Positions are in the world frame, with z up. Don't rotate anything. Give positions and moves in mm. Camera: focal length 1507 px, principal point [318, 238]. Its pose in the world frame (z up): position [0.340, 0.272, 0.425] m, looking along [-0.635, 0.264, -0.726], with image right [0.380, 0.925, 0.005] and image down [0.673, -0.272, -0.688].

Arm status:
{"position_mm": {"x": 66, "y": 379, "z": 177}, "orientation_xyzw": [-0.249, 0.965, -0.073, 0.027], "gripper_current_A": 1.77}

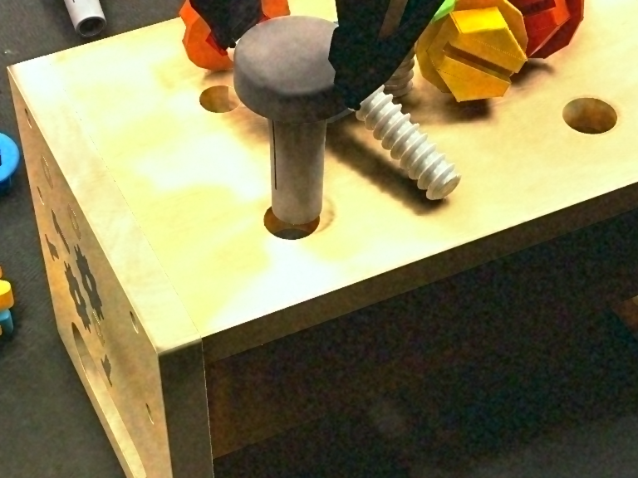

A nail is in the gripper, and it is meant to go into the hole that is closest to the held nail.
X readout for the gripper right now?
66 mm
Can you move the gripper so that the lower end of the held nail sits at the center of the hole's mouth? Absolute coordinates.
{"x": 69, "y": 376, "z": 176}
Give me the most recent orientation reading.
[-0.249, 0.965, -0.073, 0.027]
